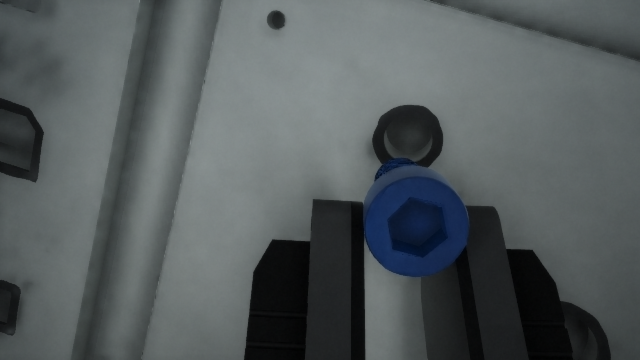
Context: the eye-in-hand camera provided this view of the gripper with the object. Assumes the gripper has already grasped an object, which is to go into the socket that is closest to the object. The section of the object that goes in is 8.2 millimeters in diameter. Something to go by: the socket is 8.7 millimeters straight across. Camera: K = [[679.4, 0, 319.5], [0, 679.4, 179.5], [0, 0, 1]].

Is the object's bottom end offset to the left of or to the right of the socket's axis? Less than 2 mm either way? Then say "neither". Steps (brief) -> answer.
Leading end at [399, 182], socket at [407, 139]
Gap along the axis ≈ 15.3 mm
Pushed straight in, it lands at [402, 162]
Its miss has a component of 5.1 px to the left
Scale that way ≈ 5.51 px/mm
Offset = 5.1 / 5.51 = 0.9 mm
Answer: neither
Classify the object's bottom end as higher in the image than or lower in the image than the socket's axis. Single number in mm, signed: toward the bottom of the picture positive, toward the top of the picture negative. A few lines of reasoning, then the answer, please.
Leading end at [399, 182], socket at [407, 139]
Gap along the axis ≈ 15.3 mm
Pushed straight in, it lands at [402, 162]
Its miss has a component of 23.1 px toward the bottom of the picture
Scale that way ≈ 5.38 px/mm
Offset = 23.1 / 5.38 = 4.3 mm
Answer: 4.3
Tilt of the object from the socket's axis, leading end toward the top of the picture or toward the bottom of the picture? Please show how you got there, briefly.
Leading end at [399, 182]
20 mm back along its center line: [408, 211]
If it were straight, that would be at [394, 217]
The difference has a component of 6.3 px toward the top of the picture
At about 7.21 px/mm, that's 6.3 / 7.21 = 0.9 mm
Its rear end leans asin(0.9 / 20) = 3° that way, so its leading end points toward the bottom of the picture
Answer: down
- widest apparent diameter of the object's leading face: 51 px
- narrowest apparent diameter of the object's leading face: 49 px
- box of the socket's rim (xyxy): [383, 115, 432, 163]
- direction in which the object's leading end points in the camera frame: [0.05, -0.19, 0.98]
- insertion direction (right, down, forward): [0.15, -0.23, 0.96]
